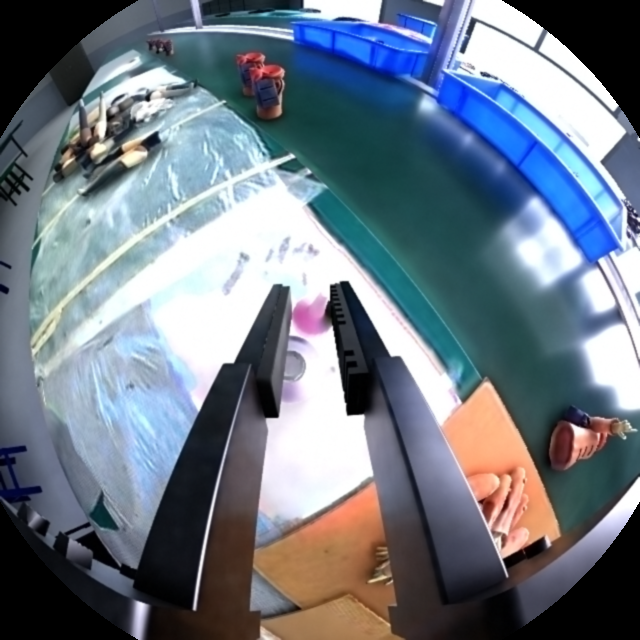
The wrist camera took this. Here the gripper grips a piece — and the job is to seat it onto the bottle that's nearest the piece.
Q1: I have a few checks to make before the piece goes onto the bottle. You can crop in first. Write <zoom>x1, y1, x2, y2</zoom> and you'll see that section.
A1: <zoom>240, 230, 430, 420</zoom>
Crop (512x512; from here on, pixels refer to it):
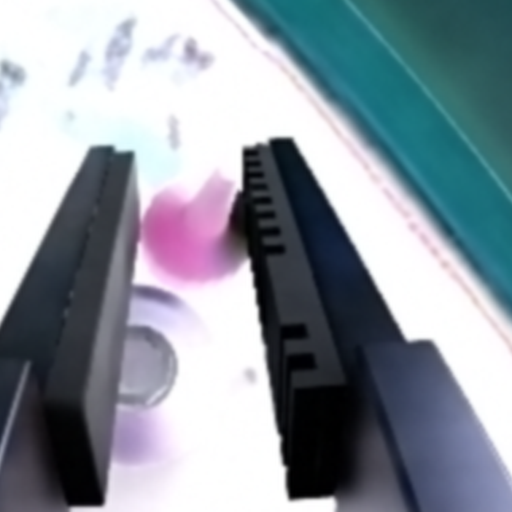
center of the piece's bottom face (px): x=191, y=243
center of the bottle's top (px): x=130, y=364
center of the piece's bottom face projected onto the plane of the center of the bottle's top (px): x=191, y=247
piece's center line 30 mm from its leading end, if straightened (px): x=193, y=167
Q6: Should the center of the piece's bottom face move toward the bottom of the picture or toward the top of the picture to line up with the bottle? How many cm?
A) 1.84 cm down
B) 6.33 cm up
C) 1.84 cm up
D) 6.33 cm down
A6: A
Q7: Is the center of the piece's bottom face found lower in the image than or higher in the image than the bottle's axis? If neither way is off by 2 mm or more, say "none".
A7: higher
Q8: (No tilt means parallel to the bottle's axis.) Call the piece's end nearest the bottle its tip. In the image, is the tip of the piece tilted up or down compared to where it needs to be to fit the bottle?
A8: up
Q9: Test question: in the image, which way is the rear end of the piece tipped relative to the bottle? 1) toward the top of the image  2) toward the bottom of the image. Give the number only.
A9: 2
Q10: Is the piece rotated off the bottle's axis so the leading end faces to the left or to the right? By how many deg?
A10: left, 5.5 degrees
